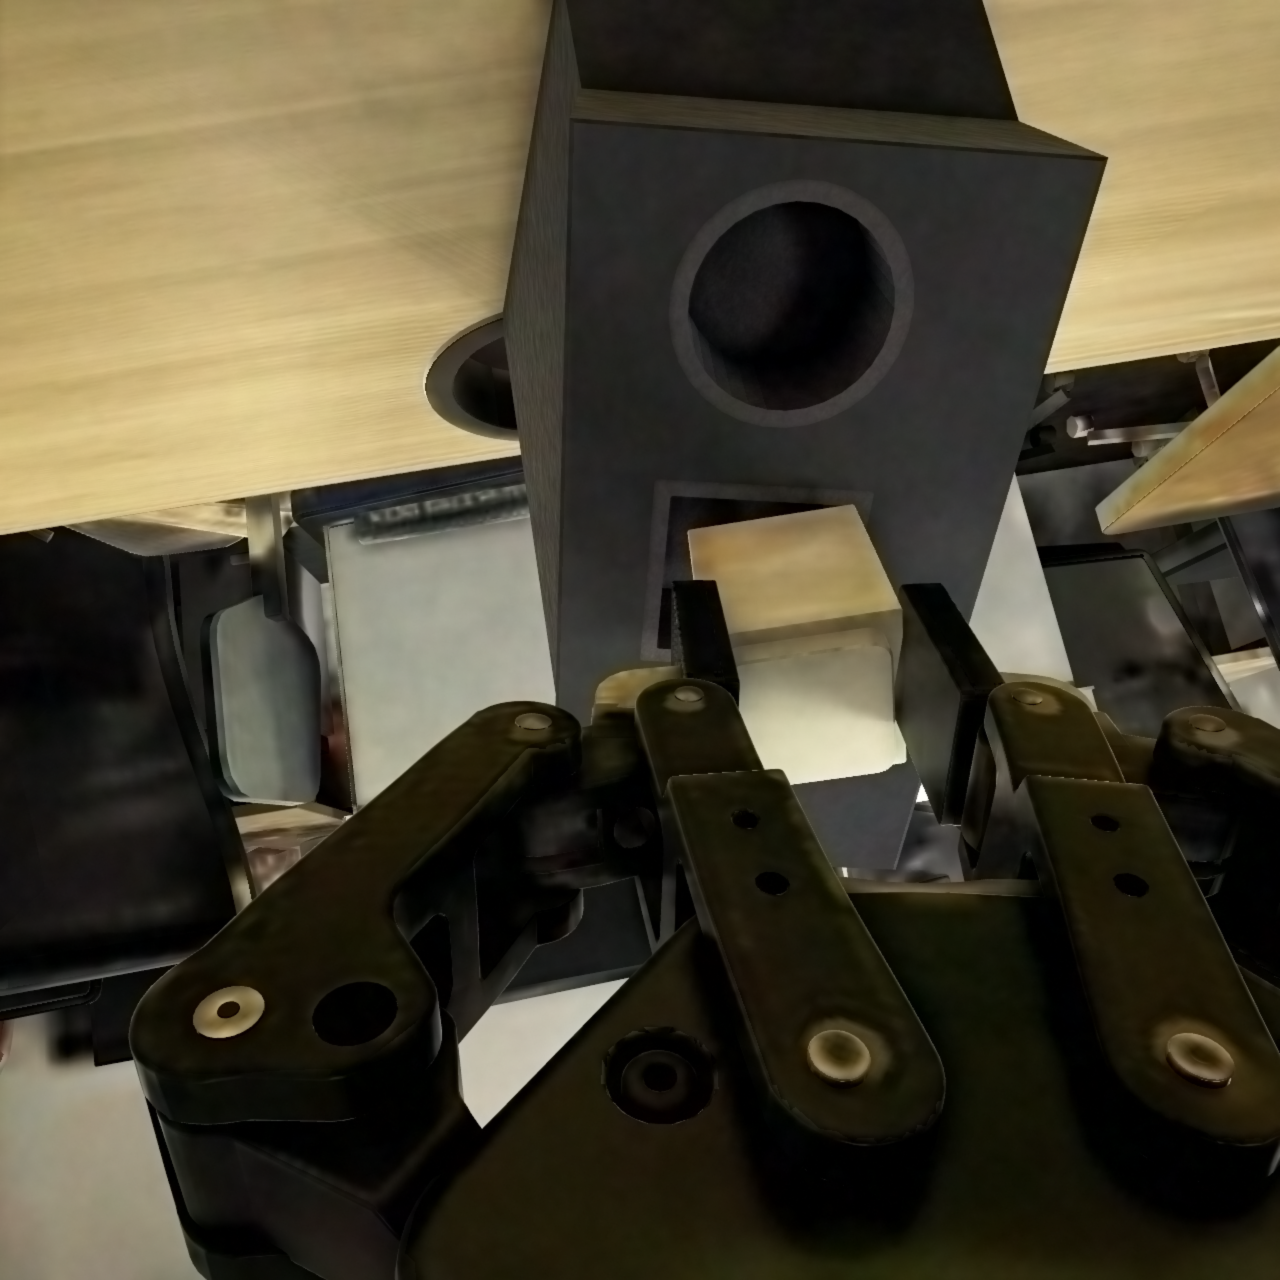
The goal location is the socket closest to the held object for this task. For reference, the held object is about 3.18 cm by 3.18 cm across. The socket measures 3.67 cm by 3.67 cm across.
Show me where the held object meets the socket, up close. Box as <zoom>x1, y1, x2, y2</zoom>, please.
<zoom>520, 330, 990, 800</zoom>
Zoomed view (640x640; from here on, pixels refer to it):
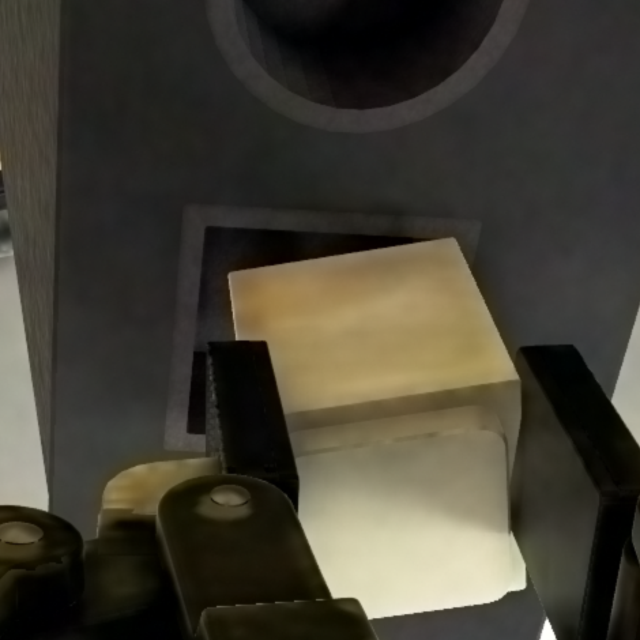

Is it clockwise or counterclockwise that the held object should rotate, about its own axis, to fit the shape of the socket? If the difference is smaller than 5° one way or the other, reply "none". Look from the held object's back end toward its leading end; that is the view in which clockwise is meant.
clockwise

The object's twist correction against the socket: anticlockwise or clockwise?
The twist correction is clockwise.

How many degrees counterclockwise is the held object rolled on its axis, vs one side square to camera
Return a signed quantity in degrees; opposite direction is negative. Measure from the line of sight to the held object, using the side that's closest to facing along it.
-7.6

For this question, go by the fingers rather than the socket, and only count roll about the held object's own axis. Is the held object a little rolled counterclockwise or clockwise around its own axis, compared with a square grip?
counterclockwise

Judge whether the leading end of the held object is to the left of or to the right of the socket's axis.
right

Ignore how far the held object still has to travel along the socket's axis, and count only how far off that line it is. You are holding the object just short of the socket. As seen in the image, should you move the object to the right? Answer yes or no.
No

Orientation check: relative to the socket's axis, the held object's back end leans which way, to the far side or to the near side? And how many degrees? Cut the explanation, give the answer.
near side, 1.1°

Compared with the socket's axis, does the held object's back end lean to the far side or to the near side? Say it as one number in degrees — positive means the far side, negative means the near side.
-1.1

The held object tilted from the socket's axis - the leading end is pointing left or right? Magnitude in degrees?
left, 0.9°

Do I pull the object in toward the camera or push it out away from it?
Push it out away from the camera, 3 mm.

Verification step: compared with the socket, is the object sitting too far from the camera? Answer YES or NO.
NO
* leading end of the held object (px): (350, 351)
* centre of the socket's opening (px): (314, 341)
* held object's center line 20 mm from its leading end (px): (370, 426)
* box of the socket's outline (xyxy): [186, 225, 455, 445]
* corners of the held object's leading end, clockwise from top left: (227, 271), (455, 235), (465, 425), (256, 456)
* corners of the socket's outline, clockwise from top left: (205, 225), (455, 240), (412, 445), (186, 433)
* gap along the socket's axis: 10 mm
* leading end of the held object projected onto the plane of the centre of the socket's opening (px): (342, 317)
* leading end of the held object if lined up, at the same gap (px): (321, 376)
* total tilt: 1.4°
